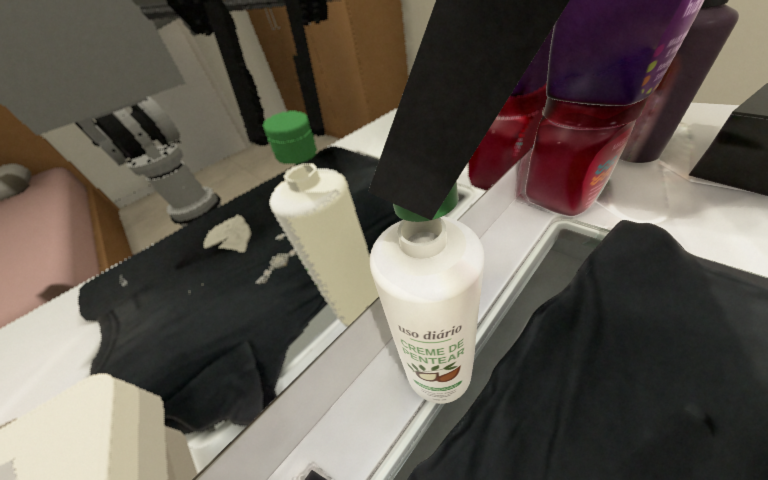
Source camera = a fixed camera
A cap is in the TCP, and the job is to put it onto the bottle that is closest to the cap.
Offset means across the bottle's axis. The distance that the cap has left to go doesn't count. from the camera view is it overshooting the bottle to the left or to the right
to the right
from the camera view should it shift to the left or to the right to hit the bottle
to the left
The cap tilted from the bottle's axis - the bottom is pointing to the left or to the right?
Right
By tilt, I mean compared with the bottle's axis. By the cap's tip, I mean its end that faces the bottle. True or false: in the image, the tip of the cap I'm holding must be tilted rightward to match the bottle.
False
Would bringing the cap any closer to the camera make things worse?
No
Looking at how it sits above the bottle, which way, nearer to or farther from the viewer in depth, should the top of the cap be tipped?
Toward the viewer
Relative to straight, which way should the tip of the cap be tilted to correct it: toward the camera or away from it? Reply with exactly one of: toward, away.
away
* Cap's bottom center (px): (425, 203)
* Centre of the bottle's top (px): (421, 228)
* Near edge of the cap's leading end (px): (427, 221)
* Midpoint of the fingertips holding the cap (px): (410, 177)
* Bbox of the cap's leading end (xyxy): [394, 187, 458, 222]
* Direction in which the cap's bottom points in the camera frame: [0.26, 0.77, 0.58]
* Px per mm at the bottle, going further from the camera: 1.3
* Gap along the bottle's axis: 14 mm
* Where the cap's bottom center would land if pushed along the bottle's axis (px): (427, 225)
